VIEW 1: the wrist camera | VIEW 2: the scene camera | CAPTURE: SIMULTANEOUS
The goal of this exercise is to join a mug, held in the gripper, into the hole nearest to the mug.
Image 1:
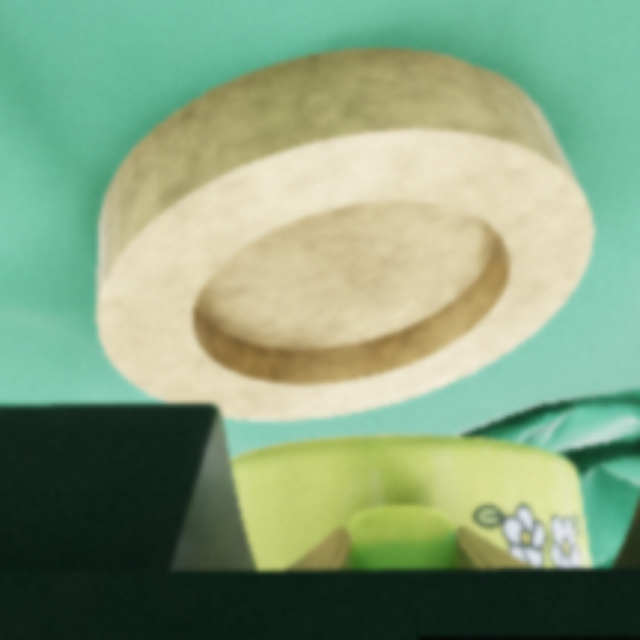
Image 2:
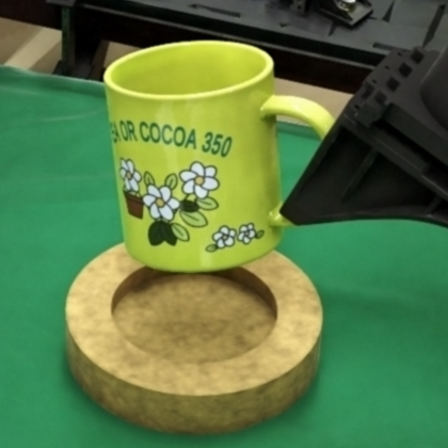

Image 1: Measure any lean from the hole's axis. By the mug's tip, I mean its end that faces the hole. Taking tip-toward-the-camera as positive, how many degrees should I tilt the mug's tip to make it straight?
-11 degrees
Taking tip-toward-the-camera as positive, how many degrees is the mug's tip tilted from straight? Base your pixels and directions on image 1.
11 degrees
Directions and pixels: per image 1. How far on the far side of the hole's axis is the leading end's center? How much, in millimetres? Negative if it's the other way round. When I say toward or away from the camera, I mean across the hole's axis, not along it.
-4.4
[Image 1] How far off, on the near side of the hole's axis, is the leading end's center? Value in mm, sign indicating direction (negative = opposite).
4.4
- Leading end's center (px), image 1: [394, 469]
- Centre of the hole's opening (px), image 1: [355, 303]
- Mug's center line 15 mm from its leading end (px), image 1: [396, 542]
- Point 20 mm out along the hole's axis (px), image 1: [370, 370]
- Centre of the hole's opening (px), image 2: [194, 308]
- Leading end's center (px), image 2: [204, 241]
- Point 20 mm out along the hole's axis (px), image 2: [195, 279]
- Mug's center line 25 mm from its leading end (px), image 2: [200, 197]
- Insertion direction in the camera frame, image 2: [-0.04, 0.74, 0.67]
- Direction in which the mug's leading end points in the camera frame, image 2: [0.08, 0.89, 0.46]
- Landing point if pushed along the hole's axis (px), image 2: [202, 310]
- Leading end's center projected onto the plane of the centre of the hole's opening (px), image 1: [354, 295]
